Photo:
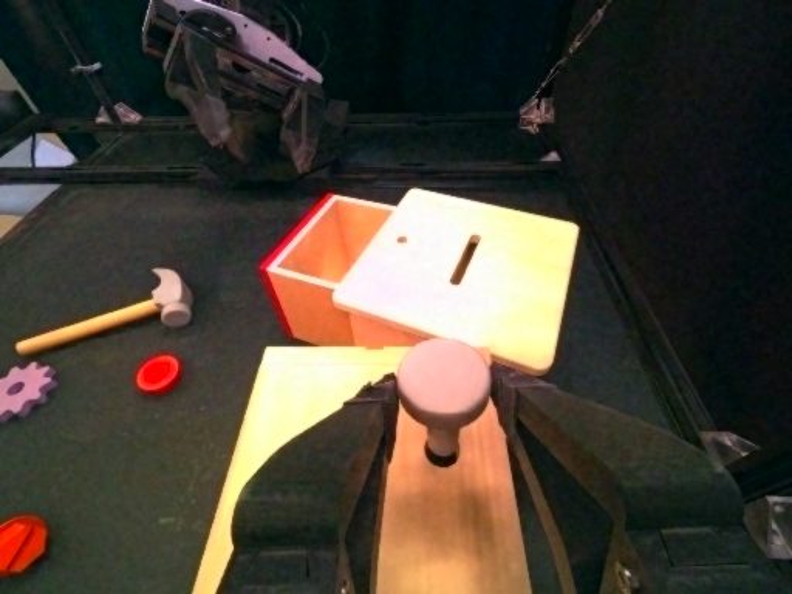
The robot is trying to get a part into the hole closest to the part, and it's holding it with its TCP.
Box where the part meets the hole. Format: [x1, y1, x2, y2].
[380, 370, 540, 530]
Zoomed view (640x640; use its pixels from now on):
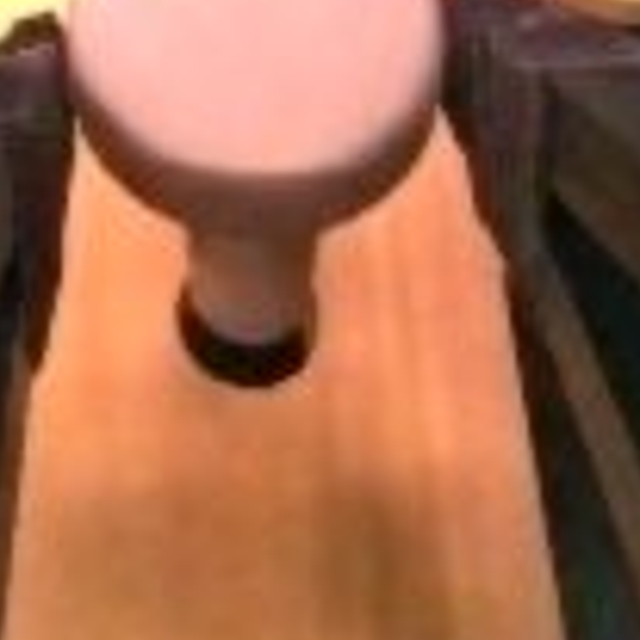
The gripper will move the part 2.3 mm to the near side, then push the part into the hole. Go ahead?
No. Swing the part's tail end 4° right and 2° to the near side, pivoting on its lower end. Then make that move, and guide it straight in.
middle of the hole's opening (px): (247, 314)
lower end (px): (249, 286)
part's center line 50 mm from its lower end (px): (252, 46)
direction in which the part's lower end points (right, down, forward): [0.08, 0.71, 0.70]
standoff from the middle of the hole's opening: 2.6 mm
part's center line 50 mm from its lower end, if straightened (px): (286, 73)
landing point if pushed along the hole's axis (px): (248, 294)
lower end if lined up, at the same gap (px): (249, 306)
